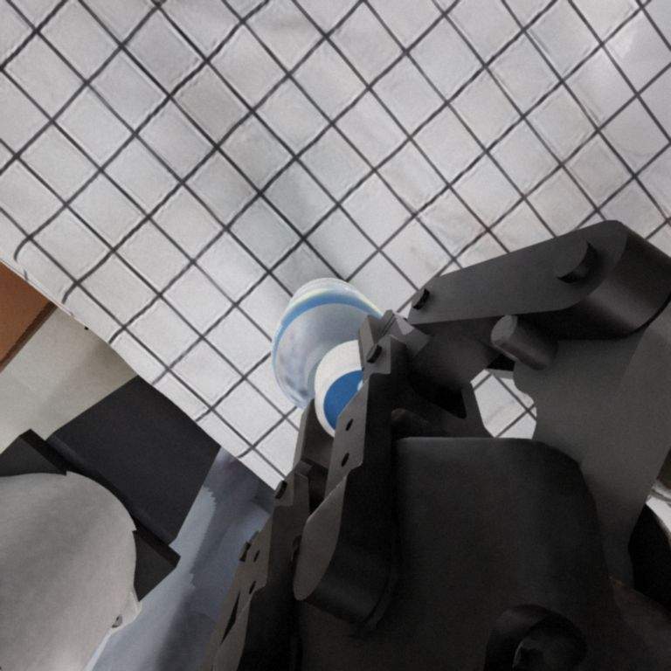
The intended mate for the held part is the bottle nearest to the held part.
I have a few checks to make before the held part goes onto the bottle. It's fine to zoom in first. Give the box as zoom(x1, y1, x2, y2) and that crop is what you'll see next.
zoom(250, 270, 430, 450)
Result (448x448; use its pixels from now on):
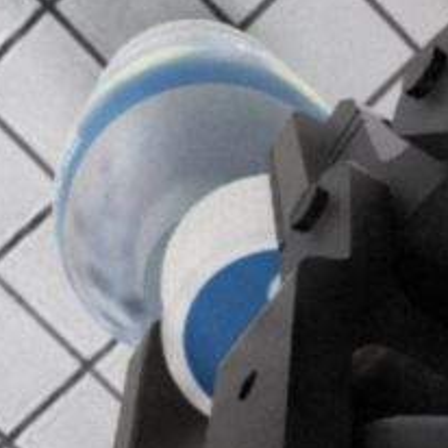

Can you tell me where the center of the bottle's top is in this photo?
(221, 285)

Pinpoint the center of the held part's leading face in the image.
(274, 278)

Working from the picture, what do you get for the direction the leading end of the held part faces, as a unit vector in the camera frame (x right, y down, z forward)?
[-0.01, -0.35, 0.94]

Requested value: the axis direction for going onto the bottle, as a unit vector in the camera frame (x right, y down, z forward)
[-0.04, -0.18, 0.98]

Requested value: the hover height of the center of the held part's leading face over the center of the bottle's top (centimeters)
2.09 cm

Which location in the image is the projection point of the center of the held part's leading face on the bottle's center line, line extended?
(229, 327)

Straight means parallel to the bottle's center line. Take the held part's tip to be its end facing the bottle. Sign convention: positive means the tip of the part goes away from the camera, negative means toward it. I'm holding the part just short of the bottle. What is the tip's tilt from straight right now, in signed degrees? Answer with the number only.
-9

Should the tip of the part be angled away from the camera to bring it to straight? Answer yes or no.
yes

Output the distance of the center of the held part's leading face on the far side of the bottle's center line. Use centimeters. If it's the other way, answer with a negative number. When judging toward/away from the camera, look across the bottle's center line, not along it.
-0.53
